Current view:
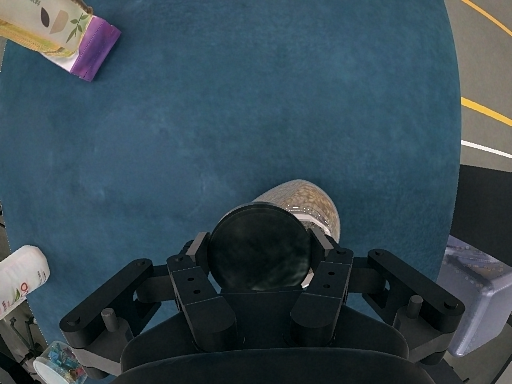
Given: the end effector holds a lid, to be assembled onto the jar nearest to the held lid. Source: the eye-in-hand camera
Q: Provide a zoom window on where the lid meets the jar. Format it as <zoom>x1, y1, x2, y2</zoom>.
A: <zoom>120, 70, 410, 360</zoom>
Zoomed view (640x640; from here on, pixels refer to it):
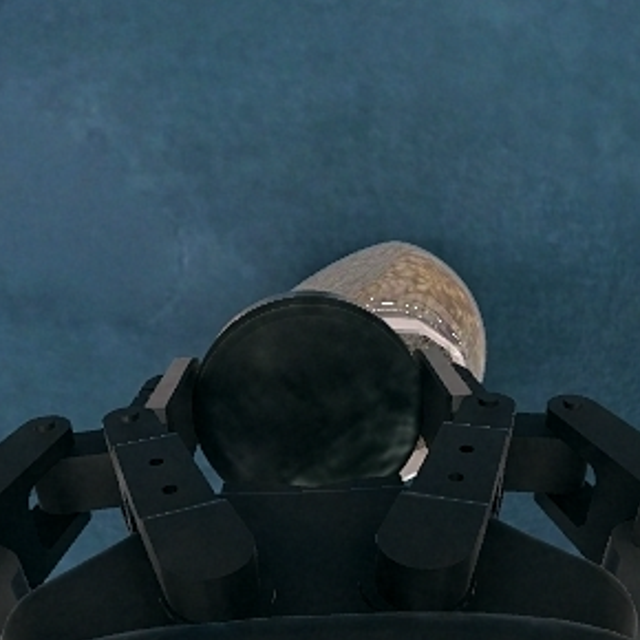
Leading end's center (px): [307, 397]
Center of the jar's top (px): [392, 411]
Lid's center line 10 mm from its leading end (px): [308, 408]
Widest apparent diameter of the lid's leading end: 214 px
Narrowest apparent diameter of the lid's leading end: 201 px
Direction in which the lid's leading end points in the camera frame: [-0.01, -0.08, 1.00]
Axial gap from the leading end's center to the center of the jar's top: 9.9 mm
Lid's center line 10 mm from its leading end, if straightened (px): [309, 412]
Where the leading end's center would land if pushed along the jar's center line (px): [306, 384]
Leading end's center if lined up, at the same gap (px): [398, 425]
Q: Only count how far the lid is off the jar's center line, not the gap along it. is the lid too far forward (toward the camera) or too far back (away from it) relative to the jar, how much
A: too far forward, 17.9 mm
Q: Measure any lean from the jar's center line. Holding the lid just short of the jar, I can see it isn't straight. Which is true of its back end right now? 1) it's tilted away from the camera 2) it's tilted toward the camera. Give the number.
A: 2
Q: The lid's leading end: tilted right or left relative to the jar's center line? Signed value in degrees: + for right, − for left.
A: 0.0
